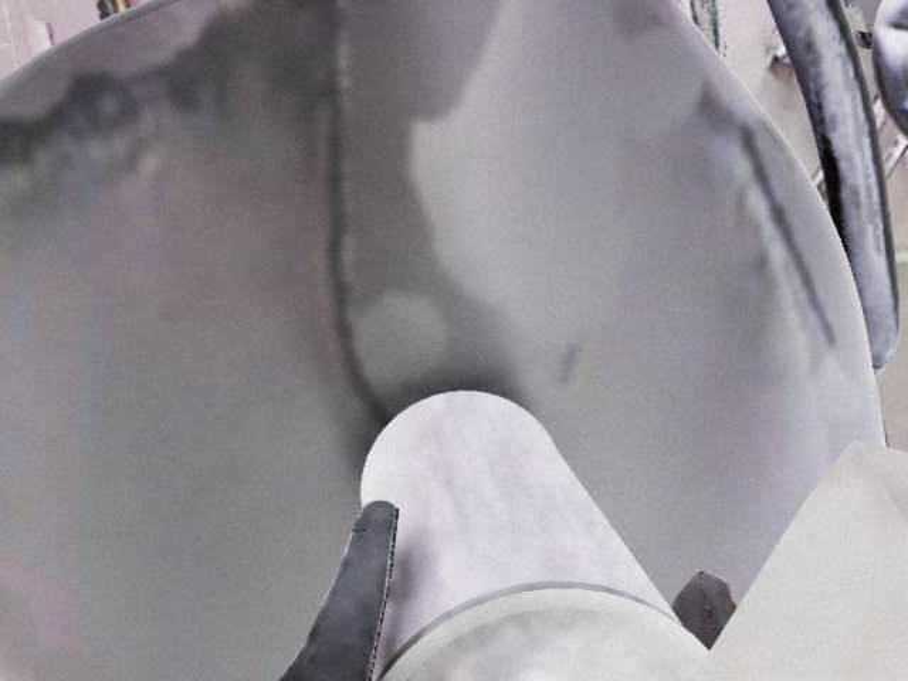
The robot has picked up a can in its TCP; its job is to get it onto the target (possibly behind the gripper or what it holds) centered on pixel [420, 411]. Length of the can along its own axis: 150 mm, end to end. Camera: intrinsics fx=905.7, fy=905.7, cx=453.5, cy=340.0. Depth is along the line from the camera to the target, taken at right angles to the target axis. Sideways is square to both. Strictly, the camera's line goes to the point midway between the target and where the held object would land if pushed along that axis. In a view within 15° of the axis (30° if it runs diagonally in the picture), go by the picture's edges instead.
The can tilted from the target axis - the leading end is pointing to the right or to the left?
right
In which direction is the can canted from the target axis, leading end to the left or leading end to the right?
right
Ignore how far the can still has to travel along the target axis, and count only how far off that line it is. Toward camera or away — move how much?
19 mm toward the camera.
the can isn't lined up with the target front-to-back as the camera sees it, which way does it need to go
forward, toward the camera
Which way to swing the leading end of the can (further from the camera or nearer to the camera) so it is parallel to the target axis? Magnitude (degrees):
0°
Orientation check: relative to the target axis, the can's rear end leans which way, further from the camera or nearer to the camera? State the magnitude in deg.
0°
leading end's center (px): (462, 488)
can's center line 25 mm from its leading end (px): (473, 522)
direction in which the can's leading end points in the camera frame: [-0.09, -0.16, 0.98]
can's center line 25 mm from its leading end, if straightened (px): (479, 518)
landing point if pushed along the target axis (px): (454, 472)
